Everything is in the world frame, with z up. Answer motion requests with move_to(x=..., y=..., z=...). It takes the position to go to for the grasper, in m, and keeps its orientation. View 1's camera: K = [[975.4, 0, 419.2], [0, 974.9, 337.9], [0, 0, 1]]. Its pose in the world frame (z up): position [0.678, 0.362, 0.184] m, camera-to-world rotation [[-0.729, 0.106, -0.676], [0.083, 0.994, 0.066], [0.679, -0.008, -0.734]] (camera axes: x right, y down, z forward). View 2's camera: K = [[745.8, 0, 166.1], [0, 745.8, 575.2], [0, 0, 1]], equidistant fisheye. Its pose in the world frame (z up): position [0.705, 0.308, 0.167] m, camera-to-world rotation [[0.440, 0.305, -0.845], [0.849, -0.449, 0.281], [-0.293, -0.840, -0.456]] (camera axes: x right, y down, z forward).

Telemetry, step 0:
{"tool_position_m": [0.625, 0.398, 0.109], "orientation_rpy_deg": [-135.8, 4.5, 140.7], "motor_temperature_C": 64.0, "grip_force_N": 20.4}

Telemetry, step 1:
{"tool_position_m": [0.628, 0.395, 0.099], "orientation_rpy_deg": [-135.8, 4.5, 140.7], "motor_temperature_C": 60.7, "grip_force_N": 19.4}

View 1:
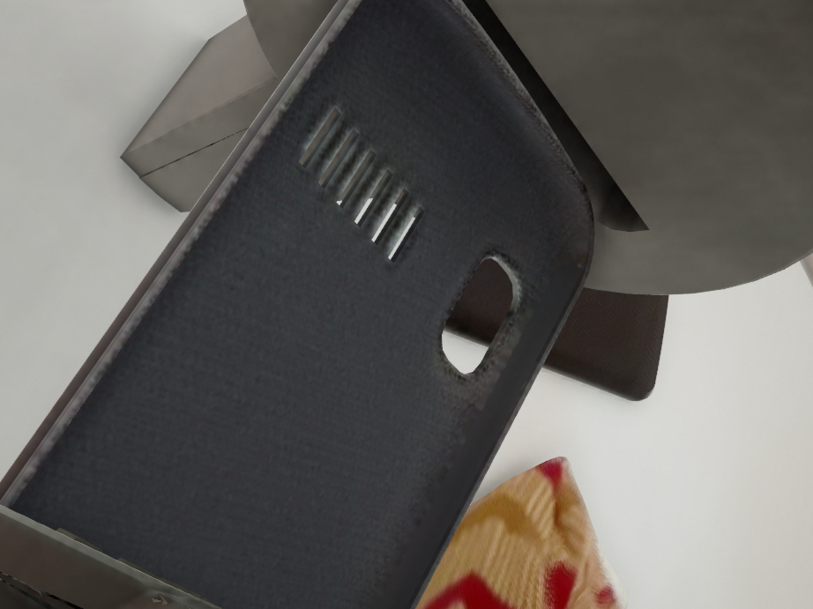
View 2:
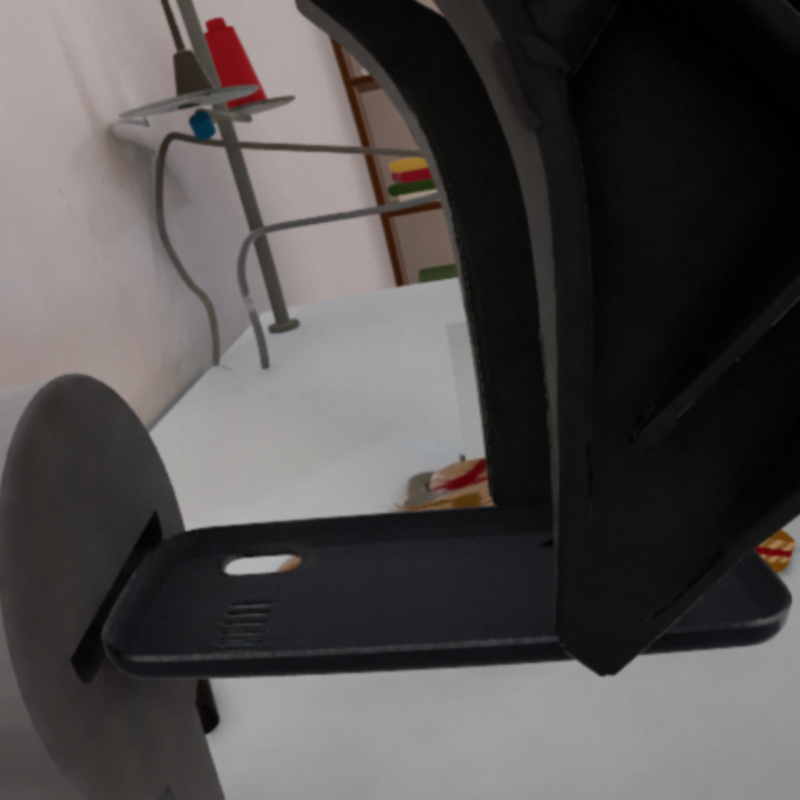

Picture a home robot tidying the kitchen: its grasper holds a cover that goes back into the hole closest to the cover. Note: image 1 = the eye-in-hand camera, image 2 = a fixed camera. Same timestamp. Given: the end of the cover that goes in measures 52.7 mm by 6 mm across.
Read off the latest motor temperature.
60.7 C
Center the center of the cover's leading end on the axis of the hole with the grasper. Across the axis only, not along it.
move_to(x=0.627, y=0.396, z=0.100)
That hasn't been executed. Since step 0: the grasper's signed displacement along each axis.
[0.003, -0.003, -0.010]
